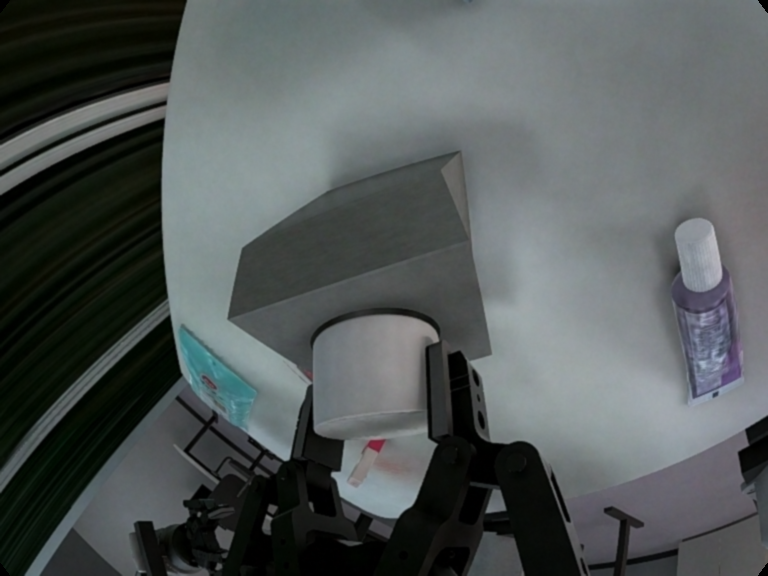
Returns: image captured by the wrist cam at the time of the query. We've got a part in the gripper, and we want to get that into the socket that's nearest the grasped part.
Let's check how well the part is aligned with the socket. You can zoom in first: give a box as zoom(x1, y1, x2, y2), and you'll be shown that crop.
zoom(260, 230, 480, 450)
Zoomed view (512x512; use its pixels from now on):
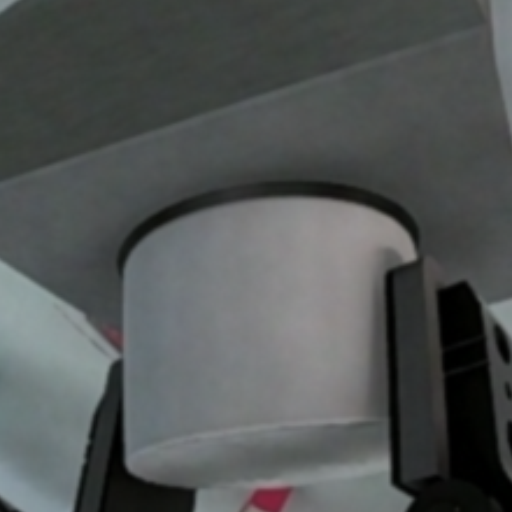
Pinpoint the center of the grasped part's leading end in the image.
[269, 268]
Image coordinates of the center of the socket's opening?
[269, 263]
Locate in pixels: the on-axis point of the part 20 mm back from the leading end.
[279, 369]
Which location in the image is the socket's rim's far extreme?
[275, 320]
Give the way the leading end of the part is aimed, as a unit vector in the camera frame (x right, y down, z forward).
[-0.09, -0.81, 0.58]
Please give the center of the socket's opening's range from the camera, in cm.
14.7 cm
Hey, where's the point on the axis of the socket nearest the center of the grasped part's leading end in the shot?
[271, 278]
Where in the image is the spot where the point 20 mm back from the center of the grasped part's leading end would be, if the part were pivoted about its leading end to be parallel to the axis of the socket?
[280, 369]
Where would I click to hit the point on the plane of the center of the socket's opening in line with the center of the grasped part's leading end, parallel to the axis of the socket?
[268, 252]
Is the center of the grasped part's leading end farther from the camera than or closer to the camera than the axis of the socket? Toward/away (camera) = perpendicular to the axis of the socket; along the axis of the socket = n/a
Closer
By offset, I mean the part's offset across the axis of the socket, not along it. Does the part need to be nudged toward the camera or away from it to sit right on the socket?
Away from it
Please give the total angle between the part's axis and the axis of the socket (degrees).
1
